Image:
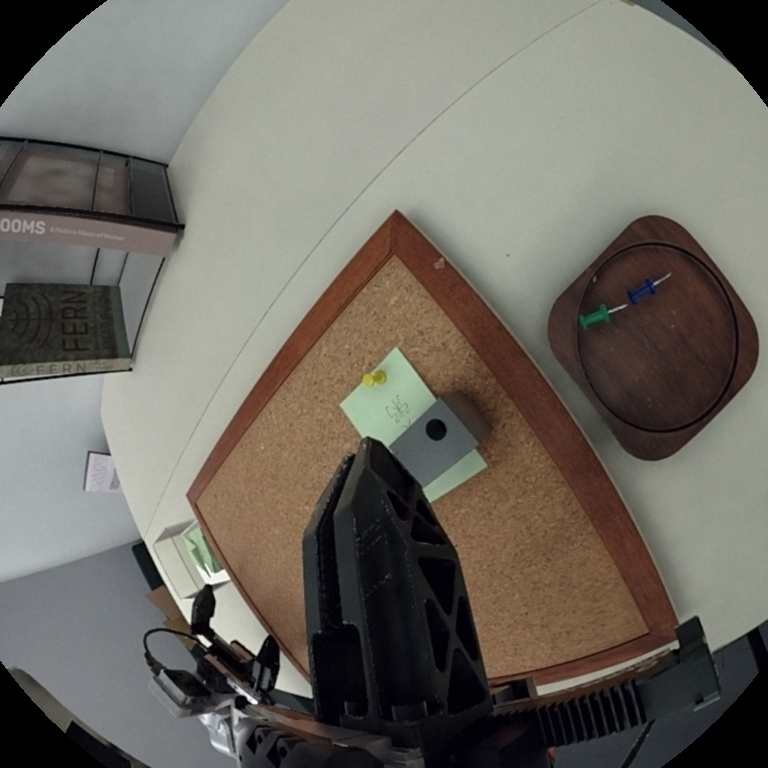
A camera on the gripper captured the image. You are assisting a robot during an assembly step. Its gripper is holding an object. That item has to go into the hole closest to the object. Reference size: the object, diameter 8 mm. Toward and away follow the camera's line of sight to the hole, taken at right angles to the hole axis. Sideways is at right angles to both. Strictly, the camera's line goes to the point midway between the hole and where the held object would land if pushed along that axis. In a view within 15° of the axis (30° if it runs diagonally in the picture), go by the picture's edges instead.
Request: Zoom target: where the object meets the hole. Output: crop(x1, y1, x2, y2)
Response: crop(370, 390, 470, 490)
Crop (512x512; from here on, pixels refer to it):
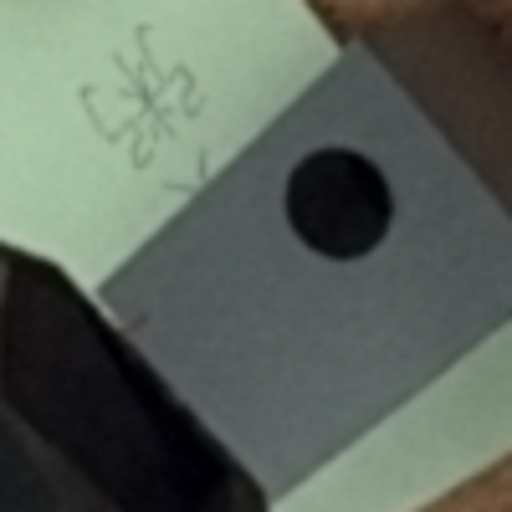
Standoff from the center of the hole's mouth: 29 mm
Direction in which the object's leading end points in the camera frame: [0.52, -0.12, 0.84]

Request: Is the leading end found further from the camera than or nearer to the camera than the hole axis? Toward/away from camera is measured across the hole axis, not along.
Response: Further

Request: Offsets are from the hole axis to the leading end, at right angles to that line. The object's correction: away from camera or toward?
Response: Toward the camera.

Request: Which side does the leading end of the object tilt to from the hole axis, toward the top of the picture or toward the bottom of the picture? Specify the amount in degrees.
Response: Unclear from this view: somewhere between 7° up and 22° down. A closer look or another angle would help.
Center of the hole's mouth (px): x=337, y=203
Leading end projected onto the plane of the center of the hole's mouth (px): x=317, y=217
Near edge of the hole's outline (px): x=384, y=176
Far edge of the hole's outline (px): x=292, y=230
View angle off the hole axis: 26°

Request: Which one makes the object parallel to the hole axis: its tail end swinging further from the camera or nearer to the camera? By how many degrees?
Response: Unclear from this view: probably between 12° nearer and 17° further. I'd look again from closer, or from another side.
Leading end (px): x=149, y=315
